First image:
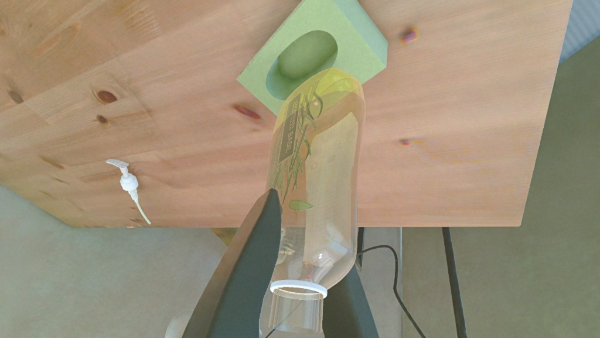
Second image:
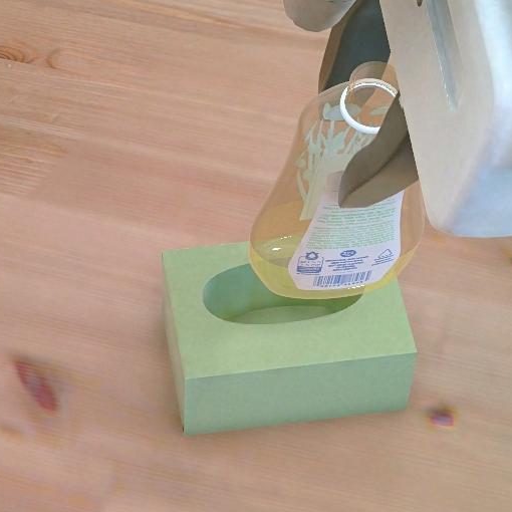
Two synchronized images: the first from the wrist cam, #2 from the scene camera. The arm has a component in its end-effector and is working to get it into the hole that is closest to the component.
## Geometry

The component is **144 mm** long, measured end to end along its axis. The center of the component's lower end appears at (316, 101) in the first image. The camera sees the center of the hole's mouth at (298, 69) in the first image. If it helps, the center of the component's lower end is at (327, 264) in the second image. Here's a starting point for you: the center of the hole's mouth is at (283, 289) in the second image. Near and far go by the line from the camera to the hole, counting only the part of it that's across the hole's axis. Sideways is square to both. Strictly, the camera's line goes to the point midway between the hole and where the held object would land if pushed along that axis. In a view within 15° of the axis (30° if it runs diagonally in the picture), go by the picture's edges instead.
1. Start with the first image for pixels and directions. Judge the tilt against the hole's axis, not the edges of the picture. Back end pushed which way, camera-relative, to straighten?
Toward the camera.
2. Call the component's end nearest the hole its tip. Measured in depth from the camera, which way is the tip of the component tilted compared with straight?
Toward the camera
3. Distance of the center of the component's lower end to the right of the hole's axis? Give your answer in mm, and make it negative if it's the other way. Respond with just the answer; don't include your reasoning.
22.6
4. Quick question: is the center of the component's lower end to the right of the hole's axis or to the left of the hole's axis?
Right
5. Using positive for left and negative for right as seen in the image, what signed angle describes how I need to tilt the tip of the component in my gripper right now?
-9°
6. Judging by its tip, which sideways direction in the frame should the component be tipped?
Right
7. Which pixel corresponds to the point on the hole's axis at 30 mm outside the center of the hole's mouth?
(289, 88)
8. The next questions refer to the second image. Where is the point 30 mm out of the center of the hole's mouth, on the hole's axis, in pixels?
(286, 250)
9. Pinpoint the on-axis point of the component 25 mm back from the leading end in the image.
(335, 236)
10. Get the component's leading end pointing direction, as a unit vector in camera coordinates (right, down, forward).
[-0.04, 0.48, 0.88]
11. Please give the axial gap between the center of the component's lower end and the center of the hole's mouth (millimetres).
40.4
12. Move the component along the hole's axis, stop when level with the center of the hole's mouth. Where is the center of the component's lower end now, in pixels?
(321, 316)
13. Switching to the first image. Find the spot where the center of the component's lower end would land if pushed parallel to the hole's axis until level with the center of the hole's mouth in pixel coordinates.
(326, 74)
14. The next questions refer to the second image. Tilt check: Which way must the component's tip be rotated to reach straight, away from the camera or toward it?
The tip must be rotated 8° toward the camera.
